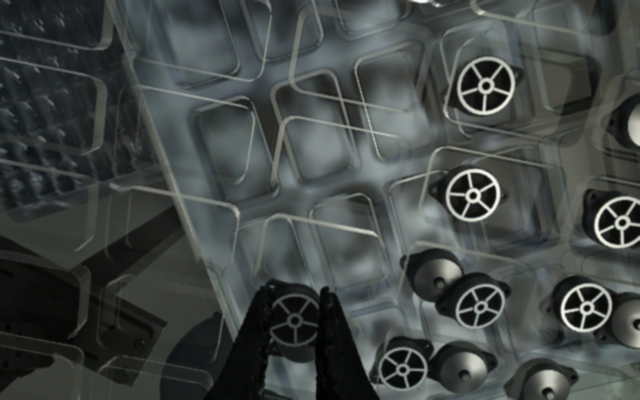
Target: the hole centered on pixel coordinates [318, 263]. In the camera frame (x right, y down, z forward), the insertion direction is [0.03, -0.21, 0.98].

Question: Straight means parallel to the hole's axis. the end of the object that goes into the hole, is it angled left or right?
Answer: left
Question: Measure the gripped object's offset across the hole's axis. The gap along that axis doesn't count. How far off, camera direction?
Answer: 13.9 mm too far from the camera.
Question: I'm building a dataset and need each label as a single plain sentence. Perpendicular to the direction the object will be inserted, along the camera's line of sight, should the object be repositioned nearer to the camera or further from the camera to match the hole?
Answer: It should be repositioned nearer to the camera.
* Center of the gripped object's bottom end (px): (294, 311)
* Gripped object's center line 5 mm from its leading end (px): (294, 318)
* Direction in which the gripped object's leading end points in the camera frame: [-0.08, -0.18, 0.98]
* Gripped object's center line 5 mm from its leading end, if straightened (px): (293, 318)
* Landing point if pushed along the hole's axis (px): (296, 299)
